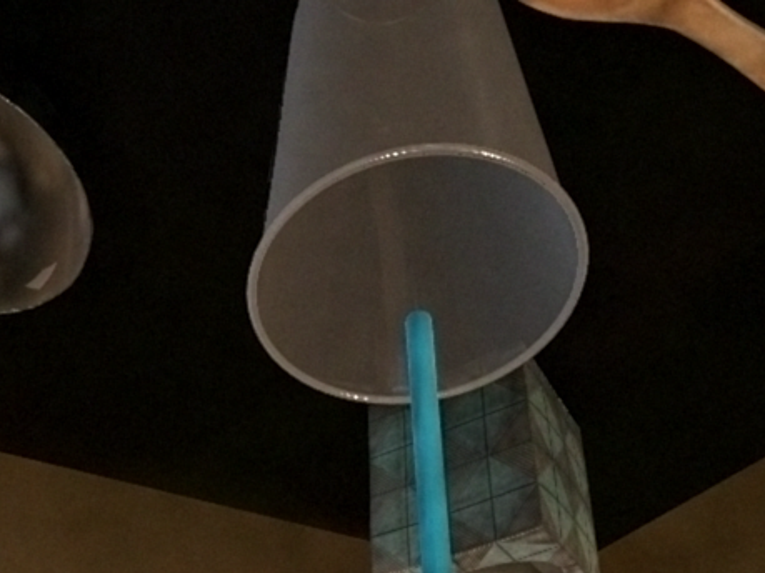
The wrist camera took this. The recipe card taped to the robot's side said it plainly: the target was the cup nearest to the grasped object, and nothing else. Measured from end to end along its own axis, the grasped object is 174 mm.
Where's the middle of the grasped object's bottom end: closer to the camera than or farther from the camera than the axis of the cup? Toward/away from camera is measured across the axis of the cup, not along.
Closer
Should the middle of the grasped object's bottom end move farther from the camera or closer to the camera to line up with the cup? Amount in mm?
15.9 mm farther
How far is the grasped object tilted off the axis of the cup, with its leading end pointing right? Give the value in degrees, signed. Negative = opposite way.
0
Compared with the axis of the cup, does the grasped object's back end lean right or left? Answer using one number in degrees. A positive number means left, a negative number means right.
0
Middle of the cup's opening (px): [413, 300]
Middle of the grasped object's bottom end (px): [418, 318]
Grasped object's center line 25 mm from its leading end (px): [423, 394]
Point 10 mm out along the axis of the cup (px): [415, 326]
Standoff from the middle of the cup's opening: 21.4 mm
